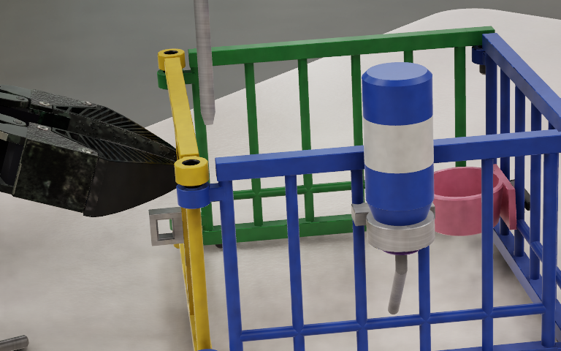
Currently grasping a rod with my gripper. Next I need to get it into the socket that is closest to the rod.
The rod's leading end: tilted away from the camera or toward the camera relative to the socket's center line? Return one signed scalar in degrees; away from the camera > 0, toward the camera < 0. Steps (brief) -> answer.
If it were straight, the rod would be seen about 71° from end-on
It's seen about 83° from end-on
Its tail end leans 83 - 71 = 12° away from the camera, so its leading end points toward the camera
Final answer: -12
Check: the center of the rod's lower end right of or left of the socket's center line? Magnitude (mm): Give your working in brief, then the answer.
Leading end at (208, 124), socket at (191, 162)
Gap along the axis ≈ 15.9 mm
Pushed straight in, it lands at (211, 160)
Its miss has a component of 20.5 px right
Scale that way ≈ 2.41 px/mm
Offset = 20.5 / 2.41 = 8.5 mm
Final answer: right, 8.5 mm
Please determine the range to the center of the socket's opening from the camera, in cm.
63.5 cm
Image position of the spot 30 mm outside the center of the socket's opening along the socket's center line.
(185, 93)
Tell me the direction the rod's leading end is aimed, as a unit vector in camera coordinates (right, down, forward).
[0.06, 0.99, 0.15]
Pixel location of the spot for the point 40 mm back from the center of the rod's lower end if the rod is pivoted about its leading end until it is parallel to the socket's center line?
(202, 30)
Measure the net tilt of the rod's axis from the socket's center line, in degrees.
12 degrees
